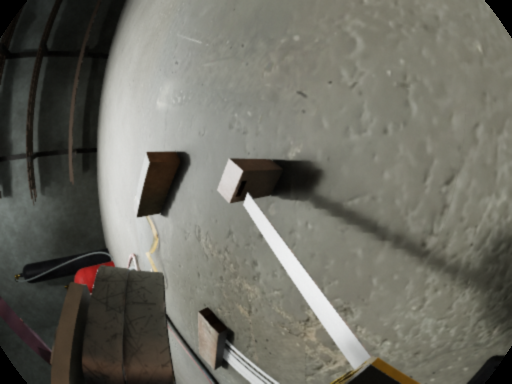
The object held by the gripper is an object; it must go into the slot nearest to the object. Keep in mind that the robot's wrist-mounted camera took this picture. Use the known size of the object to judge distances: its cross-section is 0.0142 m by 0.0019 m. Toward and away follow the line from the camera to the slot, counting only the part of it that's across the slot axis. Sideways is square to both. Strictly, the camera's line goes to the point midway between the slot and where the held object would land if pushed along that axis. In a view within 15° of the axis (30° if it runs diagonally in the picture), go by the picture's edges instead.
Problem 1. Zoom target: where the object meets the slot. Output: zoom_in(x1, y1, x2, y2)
zoom_in(200, 150, 300, 250)
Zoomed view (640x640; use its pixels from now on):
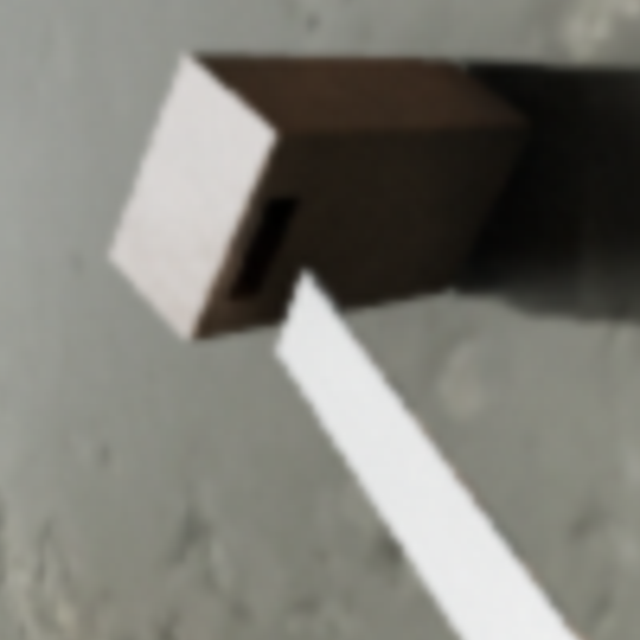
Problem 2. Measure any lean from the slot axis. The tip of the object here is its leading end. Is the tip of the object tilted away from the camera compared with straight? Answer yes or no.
yes
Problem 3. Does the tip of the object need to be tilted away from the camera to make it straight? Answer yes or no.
no
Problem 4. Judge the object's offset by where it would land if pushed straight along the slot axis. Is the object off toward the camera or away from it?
away
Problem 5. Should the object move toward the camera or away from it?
toward
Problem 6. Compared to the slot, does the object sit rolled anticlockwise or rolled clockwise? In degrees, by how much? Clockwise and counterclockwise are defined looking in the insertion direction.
Unclear from this view: probably between 21 degrees clockwise and 9 degrees anticlockwise. I'd look again from closer, or from another side.
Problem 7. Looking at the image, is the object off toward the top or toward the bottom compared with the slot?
It's off toward the bottom of the image.
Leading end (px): (295, 312)
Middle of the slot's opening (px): (262, 249)
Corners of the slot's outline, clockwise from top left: (269, 198), (301, 195), (257, 296), (224, 301)
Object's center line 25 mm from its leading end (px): (356, 401)
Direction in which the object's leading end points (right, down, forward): [-0.38, -0.47, 0.80]
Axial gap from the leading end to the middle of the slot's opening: 8.5 mm
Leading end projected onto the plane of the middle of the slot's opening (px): (261, 279)
